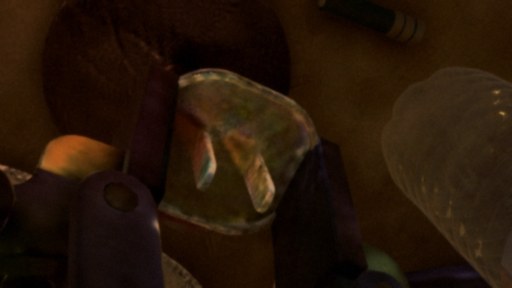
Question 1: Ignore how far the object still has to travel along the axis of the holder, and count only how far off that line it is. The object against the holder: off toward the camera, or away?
toward the camera
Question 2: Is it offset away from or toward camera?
Toward
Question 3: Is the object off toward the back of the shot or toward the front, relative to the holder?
Toward the front
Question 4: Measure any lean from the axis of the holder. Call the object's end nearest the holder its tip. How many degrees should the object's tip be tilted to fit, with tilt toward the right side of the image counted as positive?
-2.0°
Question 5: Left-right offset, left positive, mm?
-7.8 mm
